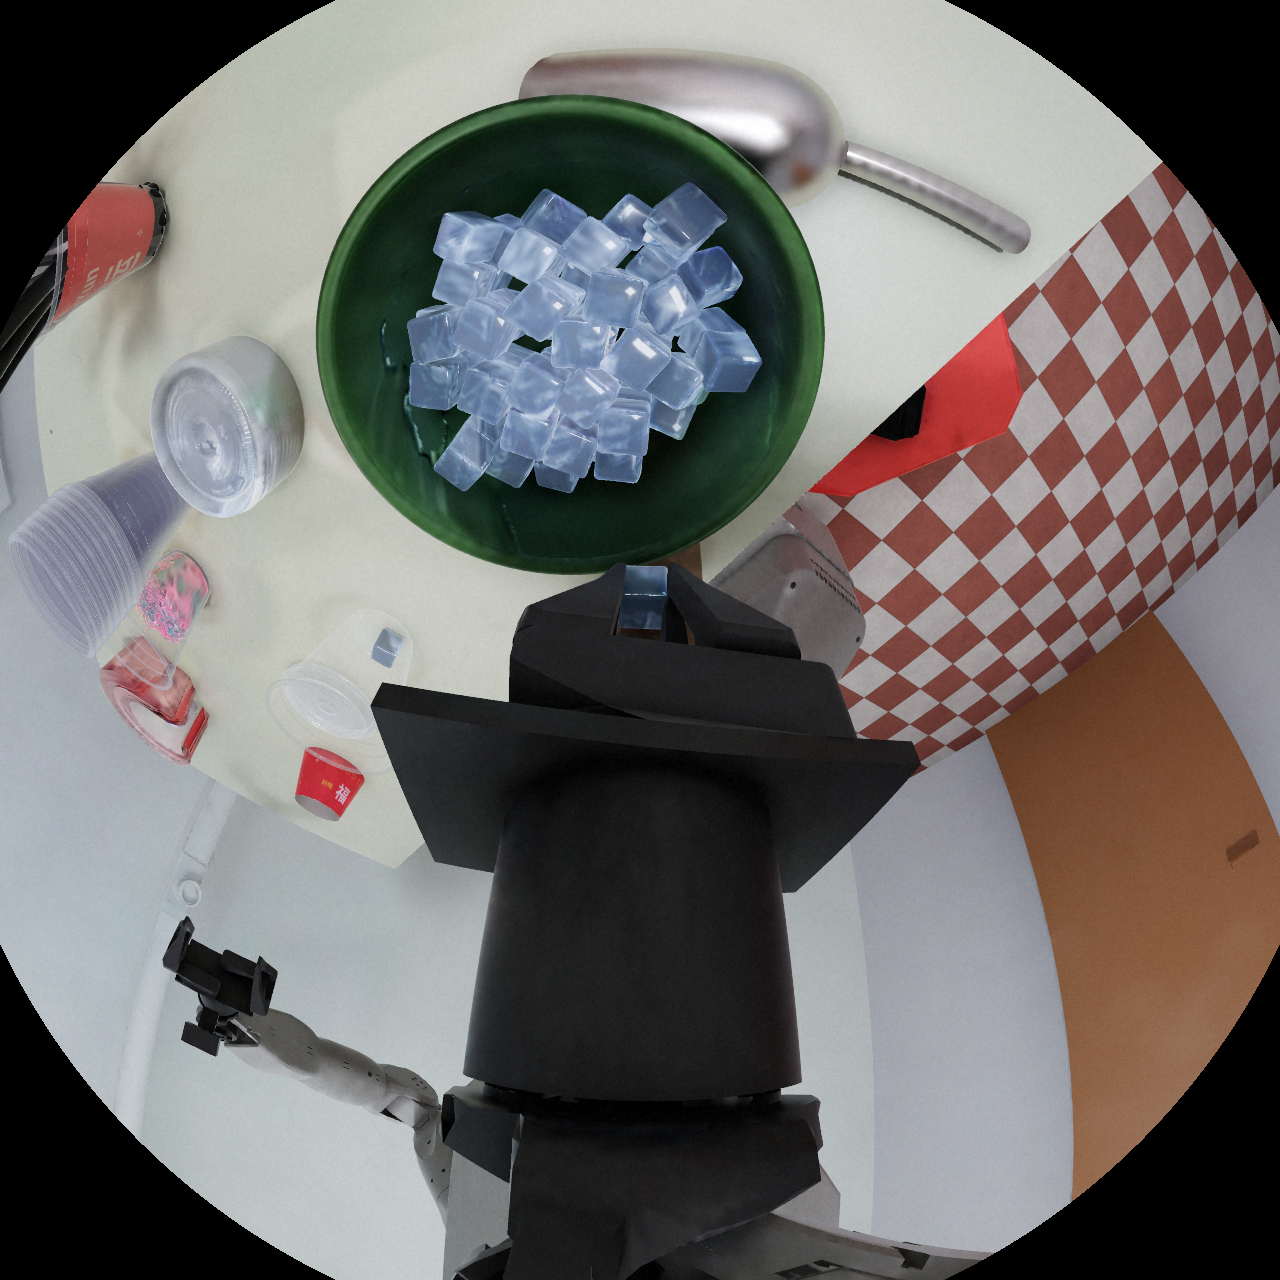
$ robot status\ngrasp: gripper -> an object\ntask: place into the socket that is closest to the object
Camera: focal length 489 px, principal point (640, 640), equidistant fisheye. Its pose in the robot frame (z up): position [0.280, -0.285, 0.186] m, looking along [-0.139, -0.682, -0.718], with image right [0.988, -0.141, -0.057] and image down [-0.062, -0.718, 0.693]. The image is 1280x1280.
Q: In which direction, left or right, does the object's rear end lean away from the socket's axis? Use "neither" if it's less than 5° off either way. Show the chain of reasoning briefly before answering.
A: Leading end at (643, 614)
10 mm back along its center line: (643, 595)
If it were straight, that would be at (644, 593)
The difference has a component of 0.7 px left
At about 2.69 px/mm, that's 0.7 / 2.69 = 0.3 mm
Its rear end leans asin(0.3 / 10) = 2° that way, so its leading end points right
=> neither

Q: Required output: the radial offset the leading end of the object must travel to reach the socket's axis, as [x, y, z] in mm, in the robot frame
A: [0.0, 0.0, -0.2]

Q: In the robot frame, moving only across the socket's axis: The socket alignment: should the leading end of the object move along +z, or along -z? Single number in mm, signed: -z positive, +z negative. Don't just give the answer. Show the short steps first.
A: Move right ≈ 0.0 mm, along [0.99, -0.17, -0.02]
Move farther from the camera ≈ 0.2 mm, along [-0.02, 0.00, -1.00]
z: 0.0 × -0.02 + 0.2 × -1.0 = -0.2 mm
=> 0.2

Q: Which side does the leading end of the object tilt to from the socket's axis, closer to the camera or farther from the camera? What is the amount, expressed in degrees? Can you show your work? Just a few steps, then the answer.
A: Leading end at (643, 614)
10 mm back along its center line: (643, 595)
If it were straight, that would be at (644, 593)
The difference has a component of 1.3 px closer to the camera
At about 1.68 px/mm, that's 1.3 / 1.68 = 0.8 mm
Its rear end leans asin(0.8 / 10) = 5° that way, so its leading end points farther from the camera
=> farther, 5°

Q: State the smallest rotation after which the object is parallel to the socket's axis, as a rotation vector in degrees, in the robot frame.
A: [-4, 1, -1]
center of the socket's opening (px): (643, 617)
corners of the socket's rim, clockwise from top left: (620, 600), (668, 603), (668, 635), (616, 632)
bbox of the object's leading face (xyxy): [618, 597, 667, 631]
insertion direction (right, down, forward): [-0.03, 0.72, 0.70]
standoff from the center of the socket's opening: 2.0 mm
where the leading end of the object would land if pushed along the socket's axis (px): (643, 617)
